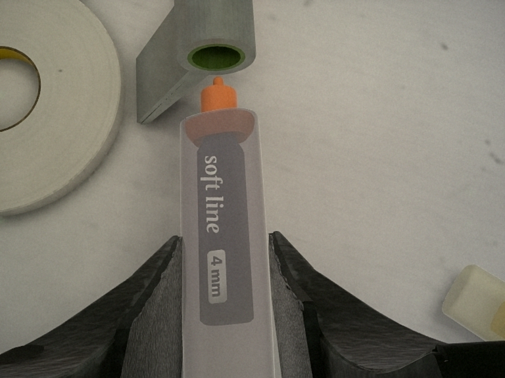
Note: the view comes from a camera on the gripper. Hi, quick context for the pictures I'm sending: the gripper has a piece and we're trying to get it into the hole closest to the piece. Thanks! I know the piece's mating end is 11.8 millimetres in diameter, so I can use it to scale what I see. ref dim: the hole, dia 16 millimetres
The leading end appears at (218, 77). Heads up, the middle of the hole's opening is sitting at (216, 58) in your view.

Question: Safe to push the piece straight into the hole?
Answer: Not yet. Swing the piece's rear end 10.7 degrees further from the camera, pivoting on its leading end. Then push it straight in.
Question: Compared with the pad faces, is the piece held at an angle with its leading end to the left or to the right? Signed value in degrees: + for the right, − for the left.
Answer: -0.2
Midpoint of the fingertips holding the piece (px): (222, 223)
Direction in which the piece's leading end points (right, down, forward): [-0.06, -0.92, 0.39]
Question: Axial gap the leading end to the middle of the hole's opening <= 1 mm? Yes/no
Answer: No
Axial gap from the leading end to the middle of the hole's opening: 6.8 mm
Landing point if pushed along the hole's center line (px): (217, 58)
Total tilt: 10.7 degrees
